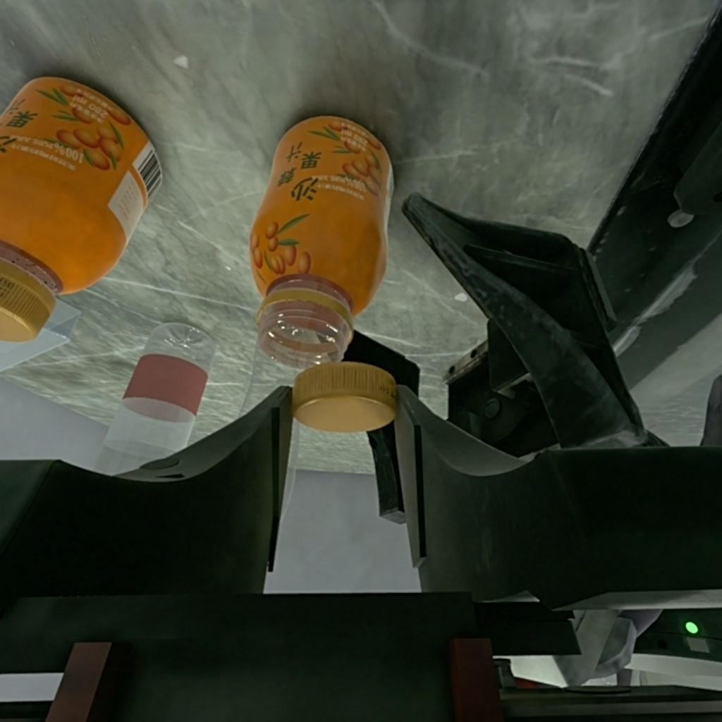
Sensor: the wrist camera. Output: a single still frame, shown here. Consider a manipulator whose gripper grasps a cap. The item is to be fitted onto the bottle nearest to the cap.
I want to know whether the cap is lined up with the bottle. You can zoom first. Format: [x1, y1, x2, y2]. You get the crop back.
[210, 230, 500, 520]
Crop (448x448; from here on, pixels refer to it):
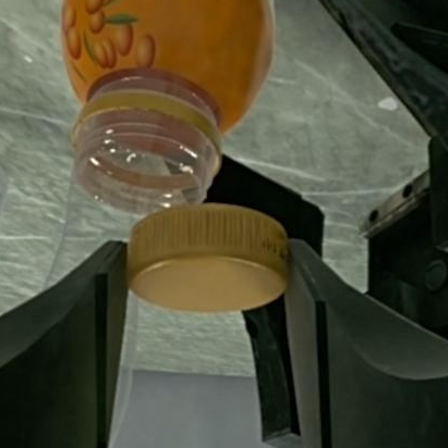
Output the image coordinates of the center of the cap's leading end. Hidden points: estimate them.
x=208, y=241
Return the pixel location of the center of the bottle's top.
x=140, y=186
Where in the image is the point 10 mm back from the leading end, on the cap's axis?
x=207, y=277
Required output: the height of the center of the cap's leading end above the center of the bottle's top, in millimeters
12.5 mm
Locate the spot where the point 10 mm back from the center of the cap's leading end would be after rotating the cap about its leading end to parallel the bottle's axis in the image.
x=203, y=278
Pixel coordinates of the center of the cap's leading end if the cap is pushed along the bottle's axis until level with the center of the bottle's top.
x=213, y=199
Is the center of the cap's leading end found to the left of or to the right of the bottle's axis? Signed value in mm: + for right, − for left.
19.4
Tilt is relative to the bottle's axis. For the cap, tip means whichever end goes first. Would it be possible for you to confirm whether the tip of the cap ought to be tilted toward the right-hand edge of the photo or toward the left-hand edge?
It ought to be tilted toward the right-hand edge.
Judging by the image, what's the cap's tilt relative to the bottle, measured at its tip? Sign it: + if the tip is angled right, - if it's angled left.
-5°
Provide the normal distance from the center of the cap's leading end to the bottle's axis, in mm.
19.4 mm
